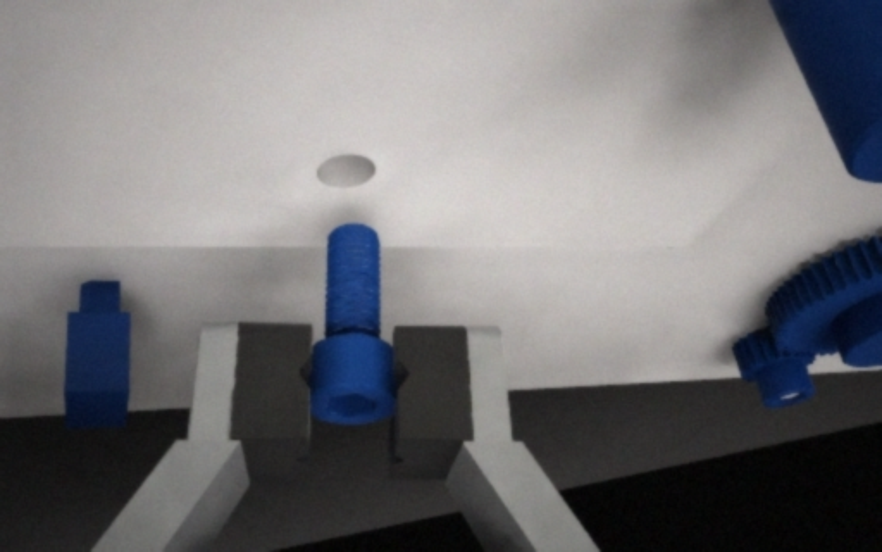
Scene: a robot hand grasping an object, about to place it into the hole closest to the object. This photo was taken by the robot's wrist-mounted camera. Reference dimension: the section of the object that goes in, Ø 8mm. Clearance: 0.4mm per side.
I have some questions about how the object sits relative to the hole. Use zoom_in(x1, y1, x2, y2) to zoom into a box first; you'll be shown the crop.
zoom_in(190, 110, 550, 470)
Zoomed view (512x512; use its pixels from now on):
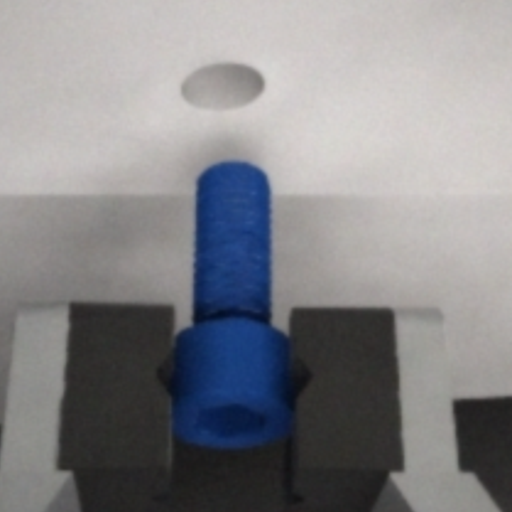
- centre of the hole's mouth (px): (223,89)
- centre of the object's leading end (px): (233,183)
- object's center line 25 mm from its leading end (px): (231,391)
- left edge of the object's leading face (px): (196,185)
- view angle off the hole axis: 54.8°
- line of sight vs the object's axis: 53.5°
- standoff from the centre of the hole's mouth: 10.4 mm
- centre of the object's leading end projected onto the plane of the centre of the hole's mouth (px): (223,104)
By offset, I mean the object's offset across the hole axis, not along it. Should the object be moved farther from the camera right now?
No
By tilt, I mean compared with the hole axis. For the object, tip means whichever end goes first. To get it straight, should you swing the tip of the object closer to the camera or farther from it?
closer
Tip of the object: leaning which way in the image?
Right
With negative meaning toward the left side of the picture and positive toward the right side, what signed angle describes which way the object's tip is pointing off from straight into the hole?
+6.6°
